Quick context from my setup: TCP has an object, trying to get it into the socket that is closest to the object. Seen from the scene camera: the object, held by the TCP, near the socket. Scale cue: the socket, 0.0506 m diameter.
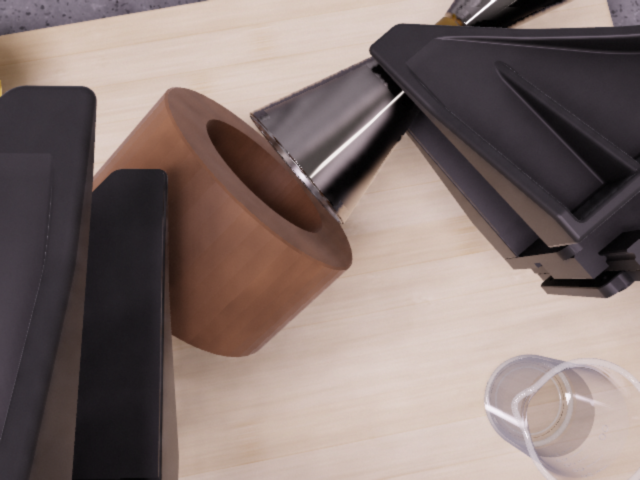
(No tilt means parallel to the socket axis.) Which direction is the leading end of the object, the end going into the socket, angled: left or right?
left
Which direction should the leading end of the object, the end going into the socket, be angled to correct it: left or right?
right
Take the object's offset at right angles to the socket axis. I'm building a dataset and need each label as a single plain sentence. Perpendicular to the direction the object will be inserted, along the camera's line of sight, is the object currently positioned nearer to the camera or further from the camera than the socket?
It is positioned nearer to the camera.
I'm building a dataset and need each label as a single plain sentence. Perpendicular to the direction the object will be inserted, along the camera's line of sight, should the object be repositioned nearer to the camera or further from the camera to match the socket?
It should be repositioned further from the camera.
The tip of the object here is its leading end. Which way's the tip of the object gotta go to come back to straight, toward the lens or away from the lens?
Away
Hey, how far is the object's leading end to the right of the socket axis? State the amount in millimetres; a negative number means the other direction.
+5.4
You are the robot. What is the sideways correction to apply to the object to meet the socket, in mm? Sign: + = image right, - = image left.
-5.4 mm
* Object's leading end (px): (295, 170)
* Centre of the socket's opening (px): (267, 175)
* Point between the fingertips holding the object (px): (381, 52)
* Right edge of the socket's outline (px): (322, 229)
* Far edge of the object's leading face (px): (291, 170)
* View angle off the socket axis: 75 degrees
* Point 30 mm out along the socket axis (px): (331, 108)
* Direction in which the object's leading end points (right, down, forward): [-0.76, 0.65, 0.00]
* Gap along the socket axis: 8.6 mm
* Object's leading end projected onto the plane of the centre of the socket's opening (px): (277, 189)
